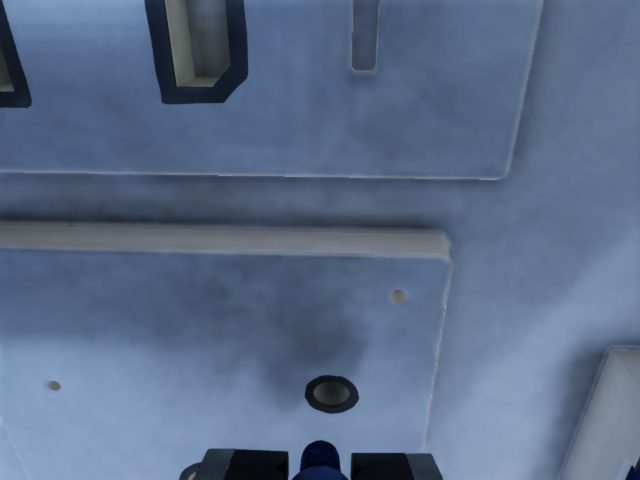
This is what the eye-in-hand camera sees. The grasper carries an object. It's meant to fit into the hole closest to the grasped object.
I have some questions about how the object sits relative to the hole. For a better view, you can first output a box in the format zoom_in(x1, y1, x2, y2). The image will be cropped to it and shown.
zoom_in(240, 320, 400, 480)
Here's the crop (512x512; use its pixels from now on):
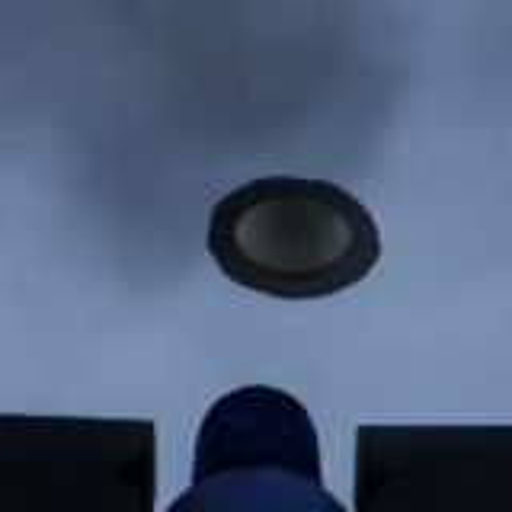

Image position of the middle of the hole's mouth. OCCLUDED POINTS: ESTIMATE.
[292, 240]

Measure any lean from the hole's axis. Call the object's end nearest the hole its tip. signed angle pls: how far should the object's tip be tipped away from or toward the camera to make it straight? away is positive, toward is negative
-33.1°

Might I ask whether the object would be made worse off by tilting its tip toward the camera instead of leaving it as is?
No

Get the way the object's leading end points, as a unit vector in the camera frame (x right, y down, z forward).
[0.03, 0.09, 1.00]

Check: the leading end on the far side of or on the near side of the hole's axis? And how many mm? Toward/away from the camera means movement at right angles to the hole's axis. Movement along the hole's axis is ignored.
4.3 mm to the far side

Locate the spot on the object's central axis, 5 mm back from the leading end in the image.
[255, 474]

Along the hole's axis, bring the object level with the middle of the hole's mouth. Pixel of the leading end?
[265, 279]

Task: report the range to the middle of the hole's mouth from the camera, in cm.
11.6 cm

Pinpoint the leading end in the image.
[257, 444]

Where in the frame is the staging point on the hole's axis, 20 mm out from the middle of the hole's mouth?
[285, 482]

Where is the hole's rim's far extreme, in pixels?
[290, 282]
